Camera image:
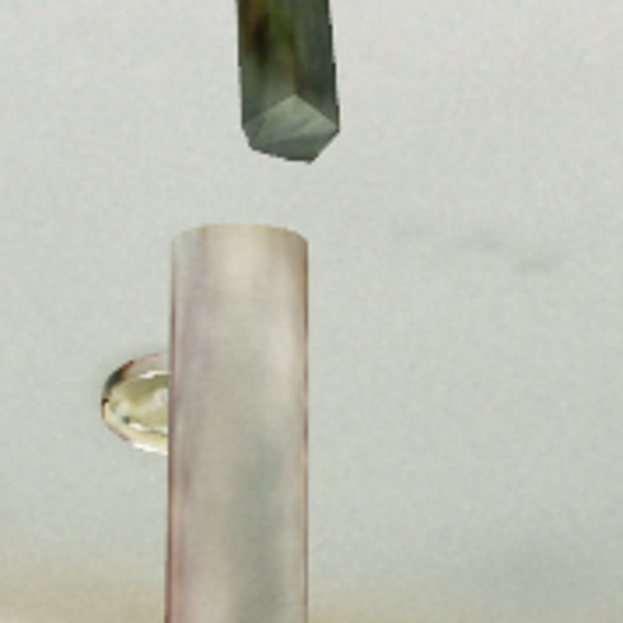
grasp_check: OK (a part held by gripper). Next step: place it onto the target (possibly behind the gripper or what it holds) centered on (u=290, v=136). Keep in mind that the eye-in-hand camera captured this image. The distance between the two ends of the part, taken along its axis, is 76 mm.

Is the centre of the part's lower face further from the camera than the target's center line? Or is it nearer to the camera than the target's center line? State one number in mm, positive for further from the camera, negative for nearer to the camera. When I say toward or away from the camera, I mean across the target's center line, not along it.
6.5
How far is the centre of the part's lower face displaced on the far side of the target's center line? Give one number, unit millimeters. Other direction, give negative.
6.5
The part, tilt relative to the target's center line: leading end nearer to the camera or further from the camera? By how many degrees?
20 degrees nearer
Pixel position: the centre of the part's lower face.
(239,244)
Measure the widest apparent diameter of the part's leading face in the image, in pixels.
137
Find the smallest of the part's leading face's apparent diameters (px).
41
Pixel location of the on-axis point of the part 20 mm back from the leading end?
(238,463)
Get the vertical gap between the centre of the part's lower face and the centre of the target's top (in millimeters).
7.5
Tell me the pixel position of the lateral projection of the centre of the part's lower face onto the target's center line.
(291,200)
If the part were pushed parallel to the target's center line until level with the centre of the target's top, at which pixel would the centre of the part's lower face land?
(240,181)
